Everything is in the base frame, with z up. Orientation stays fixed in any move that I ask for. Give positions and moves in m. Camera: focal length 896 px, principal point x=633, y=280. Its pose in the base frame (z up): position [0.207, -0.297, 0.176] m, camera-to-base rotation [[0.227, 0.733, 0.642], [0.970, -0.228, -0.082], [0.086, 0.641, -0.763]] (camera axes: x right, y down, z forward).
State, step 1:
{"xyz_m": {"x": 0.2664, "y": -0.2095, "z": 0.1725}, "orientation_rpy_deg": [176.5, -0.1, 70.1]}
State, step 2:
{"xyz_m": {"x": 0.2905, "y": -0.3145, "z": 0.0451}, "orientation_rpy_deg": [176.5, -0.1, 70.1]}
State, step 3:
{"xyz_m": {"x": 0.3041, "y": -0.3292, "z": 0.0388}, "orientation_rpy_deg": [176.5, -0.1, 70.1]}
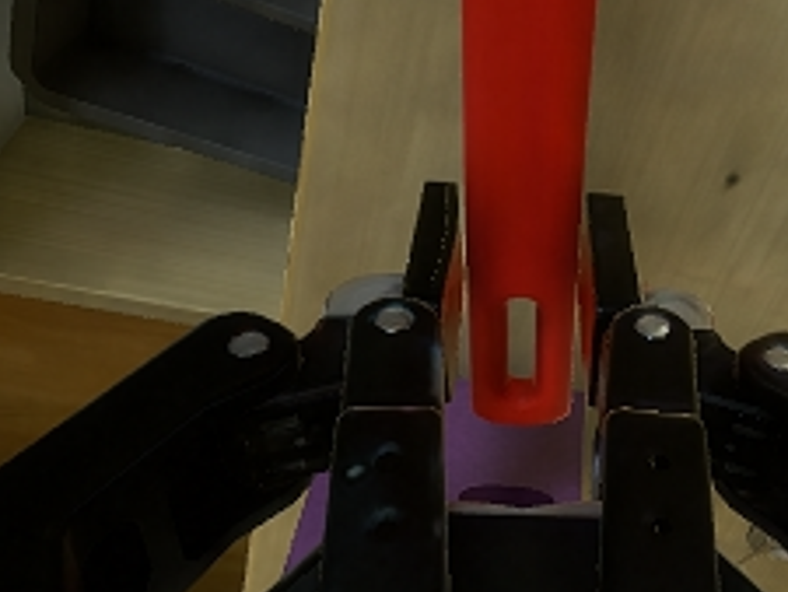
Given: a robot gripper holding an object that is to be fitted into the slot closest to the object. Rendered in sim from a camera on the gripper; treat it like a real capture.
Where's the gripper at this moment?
{"x": 0.3041, "y": -0.3292, "z": 0.0388}

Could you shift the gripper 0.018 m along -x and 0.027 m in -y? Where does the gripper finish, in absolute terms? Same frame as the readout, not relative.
{"x": 0.2861, "y": -0.3562, "z": 0.0388}

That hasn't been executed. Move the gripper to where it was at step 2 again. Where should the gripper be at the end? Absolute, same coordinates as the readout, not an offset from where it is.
{"x": 0.2905, "y": -0.3145, "z": 0.0451}

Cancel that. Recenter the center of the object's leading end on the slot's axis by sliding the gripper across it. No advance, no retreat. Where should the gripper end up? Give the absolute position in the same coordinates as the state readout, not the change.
{"x": 0.3038, "y": -0.3299, "z": 0.0383}

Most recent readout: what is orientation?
[176.5, -0.1, 70.1]
